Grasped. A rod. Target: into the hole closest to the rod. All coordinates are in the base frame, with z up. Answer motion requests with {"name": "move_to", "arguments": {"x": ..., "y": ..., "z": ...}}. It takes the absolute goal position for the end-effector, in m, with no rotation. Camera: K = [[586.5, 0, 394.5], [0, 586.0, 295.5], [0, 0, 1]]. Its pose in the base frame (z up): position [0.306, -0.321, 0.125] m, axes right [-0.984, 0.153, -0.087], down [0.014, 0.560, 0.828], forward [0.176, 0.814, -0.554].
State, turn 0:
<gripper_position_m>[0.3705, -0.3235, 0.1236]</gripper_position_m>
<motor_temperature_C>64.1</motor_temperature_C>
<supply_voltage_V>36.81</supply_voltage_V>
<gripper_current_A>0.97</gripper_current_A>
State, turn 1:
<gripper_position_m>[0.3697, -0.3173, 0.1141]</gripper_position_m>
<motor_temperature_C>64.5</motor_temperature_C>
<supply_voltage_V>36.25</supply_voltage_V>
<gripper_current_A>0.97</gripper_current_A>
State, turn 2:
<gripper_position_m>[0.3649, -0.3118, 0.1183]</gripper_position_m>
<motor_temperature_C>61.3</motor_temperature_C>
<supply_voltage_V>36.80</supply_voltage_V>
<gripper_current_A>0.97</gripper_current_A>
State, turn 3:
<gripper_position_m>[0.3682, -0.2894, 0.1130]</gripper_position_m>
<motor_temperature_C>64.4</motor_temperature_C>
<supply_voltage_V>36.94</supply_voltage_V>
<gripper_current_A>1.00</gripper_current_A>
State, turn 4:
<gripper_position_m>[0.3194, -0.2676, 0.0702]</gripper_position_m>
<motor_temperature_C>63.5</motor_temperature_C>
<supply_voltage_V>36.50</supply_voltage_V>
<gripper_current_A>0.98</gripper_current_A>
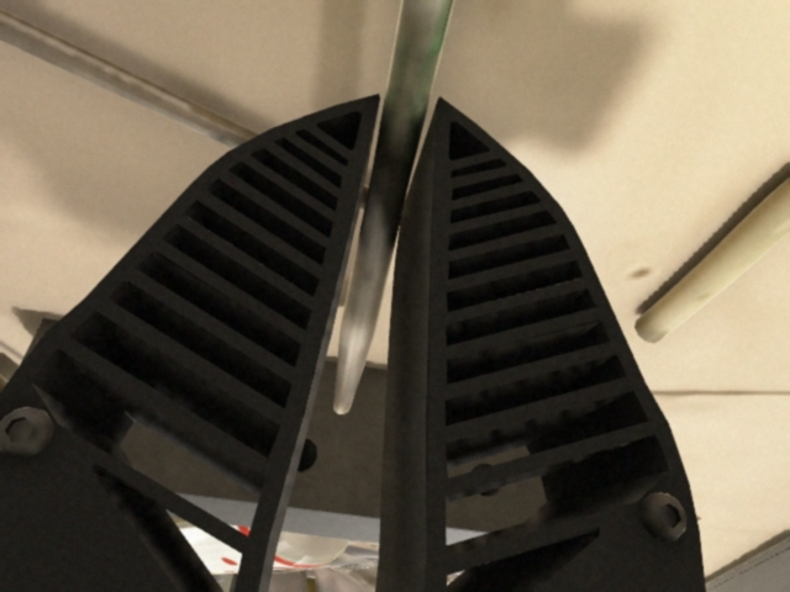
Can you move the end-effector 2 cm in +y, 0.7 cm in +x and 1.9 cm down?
{"name": "move_to", "arguments": {"x": 0.3264, "y": -0.2476, "z": 0.0512}}

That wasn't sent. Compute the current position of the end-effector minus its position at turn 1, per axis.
[-0.0503, 0.0497, -0.0439]
